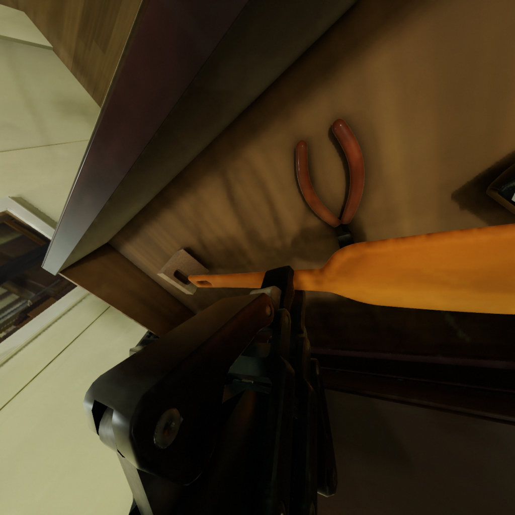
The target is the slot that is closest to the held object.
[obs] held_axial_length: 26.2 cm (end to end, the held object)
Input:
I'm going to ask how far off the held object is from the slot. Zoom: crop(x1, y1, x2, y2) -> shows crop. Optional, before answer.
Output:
crop(140, 220, 240, 320)
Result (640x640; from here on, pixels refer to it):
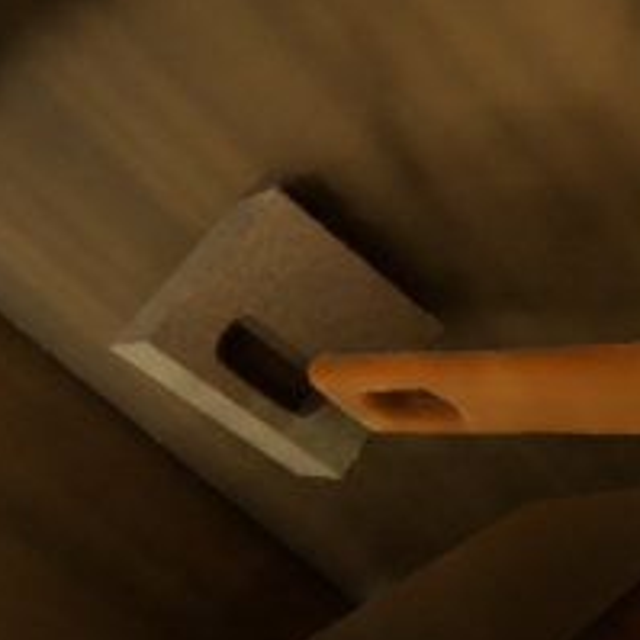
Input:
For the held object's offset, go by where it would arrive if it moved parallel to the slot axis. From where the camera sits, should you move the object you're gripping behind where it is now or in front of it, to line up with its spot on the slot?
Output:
In front
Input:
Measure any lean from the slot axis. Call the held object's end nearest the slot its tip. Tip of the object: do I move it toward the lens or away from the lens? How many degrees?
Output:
Away from the lens, 4°
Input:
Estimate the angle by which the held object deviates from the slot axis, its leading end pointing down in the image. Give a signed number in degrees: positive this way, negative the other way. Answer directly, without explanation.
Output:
-1
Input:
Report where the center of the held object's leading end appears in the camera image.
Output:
[346, 395]
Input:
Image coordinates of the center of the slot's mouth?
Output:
[275, 368]
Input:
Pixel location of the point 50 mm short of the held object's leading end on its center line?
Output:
[488, 396]
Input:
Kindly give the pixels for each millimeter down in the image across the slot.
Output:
4.4
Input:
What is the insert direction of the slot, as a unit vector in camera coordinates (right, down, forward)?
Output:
[-0.72, 0.11, 0.68]
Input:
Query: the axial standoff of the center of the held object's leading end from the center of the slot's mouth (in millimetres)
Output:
26 mm
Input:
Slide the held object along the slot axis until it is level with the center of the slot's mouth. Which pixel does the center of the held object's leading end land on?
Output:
[293, 396]
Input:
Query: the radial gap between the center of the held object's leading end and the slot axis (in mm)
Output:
8 mm
